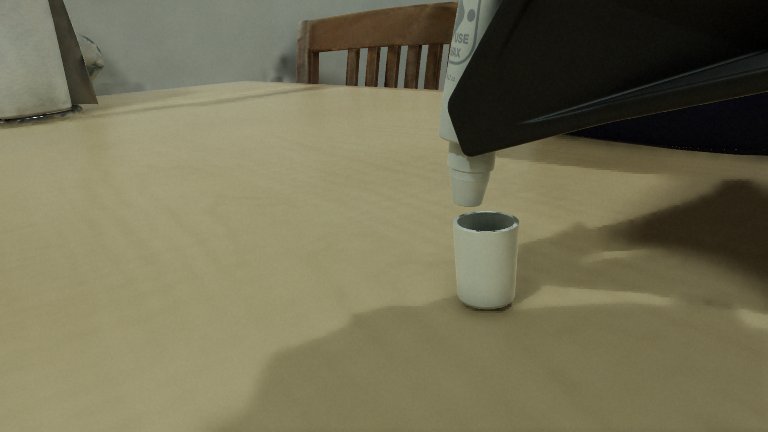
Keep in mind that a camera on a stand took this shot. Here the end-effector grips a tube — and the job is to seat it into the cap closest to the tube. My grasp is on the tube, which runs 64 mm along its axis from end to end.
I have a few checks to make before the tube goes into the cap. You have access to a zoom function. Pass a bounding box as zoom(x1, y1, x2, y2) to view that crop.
zoom(400, 110, 550, 260)
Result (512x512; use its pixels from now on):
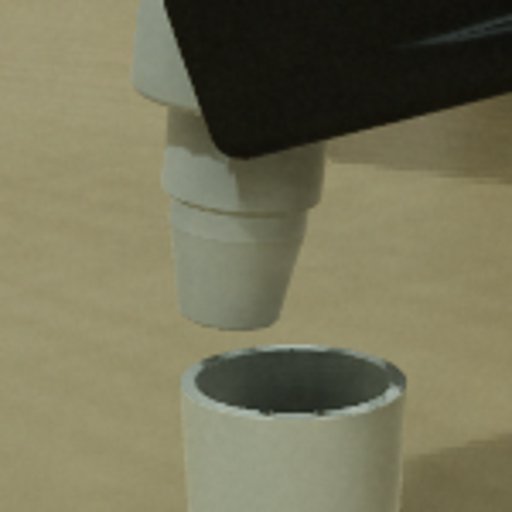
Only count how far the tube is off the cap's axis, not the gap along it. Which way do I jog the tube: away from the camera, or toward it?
toward
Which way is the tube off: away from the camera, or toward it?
away
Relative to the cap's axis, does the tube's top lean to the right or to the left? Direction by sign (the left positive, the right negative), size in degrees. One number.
-6
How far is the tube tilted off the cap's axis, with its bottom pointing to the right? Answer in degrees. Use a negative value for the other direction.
-6
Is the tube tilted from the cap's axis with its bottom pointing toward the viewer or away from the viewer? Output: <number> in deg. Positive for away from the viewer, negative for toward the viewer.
2
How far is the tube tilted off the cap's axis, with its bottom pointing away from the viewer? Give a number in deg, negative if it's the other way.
2
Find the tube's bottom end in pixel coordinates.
(227, 320)
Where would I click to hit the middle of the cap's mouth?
(292, 380)
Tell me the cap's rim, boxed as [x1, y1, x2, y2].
[196, 350, 389, 412]
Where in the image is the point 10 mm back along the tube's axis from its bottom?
(242, 177)
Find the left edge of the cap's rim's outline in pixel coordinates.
(195, 380)
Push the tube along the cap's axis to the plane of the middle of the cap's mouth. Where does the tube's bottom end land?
(228, 372)
